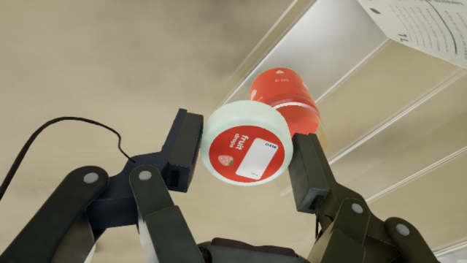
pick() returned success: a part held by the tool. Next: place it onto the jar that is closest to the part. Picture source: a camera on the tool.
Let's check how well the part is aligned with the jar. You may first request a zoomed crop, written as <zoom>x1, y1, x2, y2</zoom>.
<zoom>90, 0, 340, 250</zoom>
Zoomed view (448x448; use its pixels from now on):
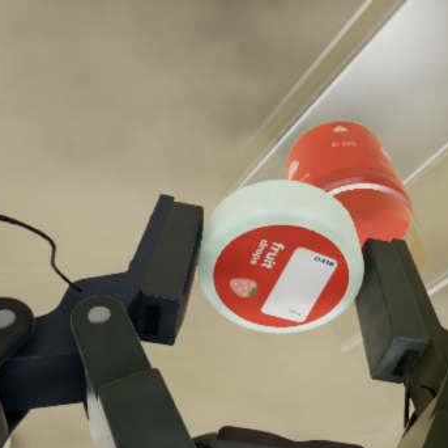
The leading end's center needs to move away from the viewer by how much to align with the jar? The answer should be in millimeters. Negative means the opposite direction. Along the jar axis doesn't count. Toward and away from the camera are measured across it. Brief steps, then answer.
Leading end at [279, 247], jar at [362, 264]
Gap along the axis ≈ 3.1 mm
Pushed straight on, it lands at [279, 241]
Its miss has a component of 34.9 px toward the viewer
Scale that way ≈ 2.05 px/mm
Offset = 34.9 / 2.05 = 17.0 mm
Final answer: 17.0
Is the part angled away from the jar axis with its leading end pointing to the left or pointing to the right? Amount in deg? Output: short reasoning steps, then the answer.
Leading end at [279, 247]
10 mm back along its center line: [279, 264]
If it were straight, that would be at [280, 265]
The difference has a component of 0.2 px to the left
At about 2.9 px/mm, that's 0.2 / 2.9 = 0.1 mm
Its tail end leans asin(0.1 / 10) = 1° that way, so its leading end points to the right
Final answer: 1° right
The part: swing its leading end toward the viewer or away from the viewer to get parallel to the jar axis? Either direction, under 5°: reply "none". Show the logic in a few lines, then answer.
Leading end at [279, 247]
10 mm back along its center line: [279, 264]
If it were straight, that would be at [280, 265]
The difference has a component of 0.5 px toward the viewer
At about 2.24 px/mm, that's 0.5 / 2.24 = 0.2 mm
Its tail end leans asin(0.2 / 10) = 1° that way, so its leading end points away from the viewer
Final answer: none
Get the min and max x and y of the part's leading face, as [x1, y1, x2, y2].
[203, 178, 356, 302]
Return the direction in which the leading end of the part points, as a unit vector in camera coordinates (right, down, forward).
[0.03, -0.58, 0.81]
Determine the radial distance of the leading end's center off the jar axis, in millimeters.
33.8
